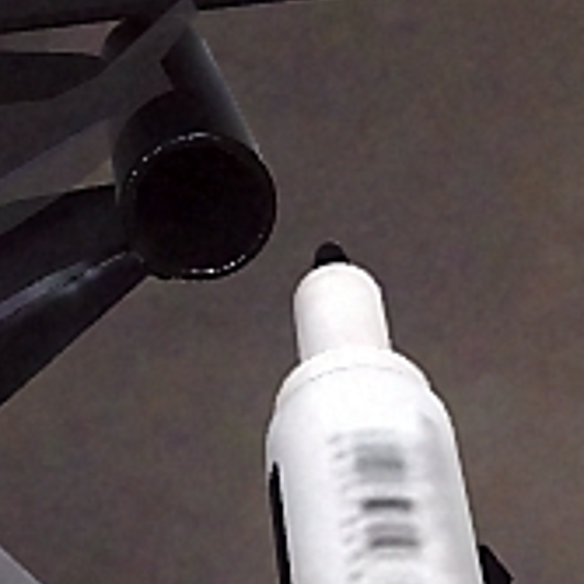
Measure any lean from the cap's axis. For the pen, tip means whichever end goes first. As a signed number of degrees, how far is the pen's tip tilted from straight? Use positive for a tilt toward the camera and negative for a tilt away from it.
+8.2°
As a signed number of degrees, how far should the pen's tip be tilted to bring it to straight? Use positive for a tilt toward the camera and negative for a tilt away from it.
-8.2°
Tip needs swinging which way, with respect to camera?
Away from the camera.
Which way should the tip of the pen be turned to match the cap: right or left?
Left
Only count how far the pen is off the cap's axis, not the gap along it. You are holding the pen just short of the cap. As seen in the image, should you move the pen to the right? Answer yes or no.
No
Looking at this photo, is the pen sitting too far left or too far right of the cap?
It's sitting too far right.
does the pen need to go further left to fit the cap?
yes
